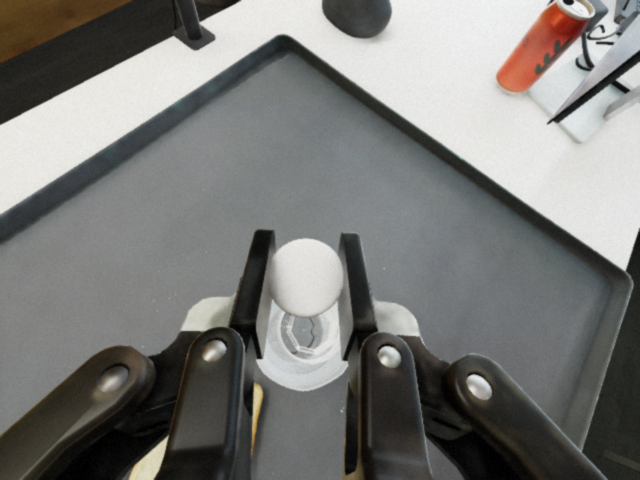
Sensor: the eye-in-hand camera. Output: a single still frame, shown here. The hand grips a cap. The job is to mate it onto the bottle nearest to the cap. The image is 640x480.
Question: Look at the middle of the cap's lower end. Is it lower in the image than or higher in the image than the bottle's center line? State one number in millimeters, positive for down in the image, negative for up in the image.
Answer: -16.4
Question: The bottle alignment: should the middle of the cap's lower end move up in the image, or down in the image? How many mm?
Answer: down, 16.4 mm
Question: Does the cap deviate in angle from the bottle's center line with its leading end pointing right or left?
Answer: right
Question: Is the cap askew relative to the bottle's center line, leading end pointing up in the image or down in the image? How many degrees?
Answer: up, 7°
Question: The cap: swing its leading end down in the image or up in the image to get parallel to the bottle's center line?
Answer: down
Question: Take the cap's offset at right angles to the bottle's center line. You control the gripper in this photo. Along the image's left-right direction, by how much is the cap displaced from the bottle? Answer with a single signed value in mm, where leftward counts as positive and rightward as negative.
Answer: +4.6 mm
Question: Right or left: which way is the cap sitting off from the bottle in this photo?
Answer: left
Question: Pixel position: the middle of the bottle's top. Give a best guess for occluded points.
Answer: x=313, y=326
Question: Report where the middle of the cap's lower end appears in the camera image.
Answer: x=305, y=280
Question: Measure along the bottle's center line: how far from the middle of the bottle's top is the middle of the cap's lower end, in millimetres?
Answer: Hard to tell when looking along the axis: probably 9 to 22 mm. A look from the side would help.
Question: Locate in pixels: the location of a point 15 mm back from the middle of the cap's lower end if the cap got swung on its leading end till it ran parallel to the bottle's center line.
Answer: x=308, y=271
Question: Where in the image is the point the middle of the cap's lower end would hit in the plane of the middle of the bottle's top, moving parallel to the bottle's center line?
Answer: x=303, y=286
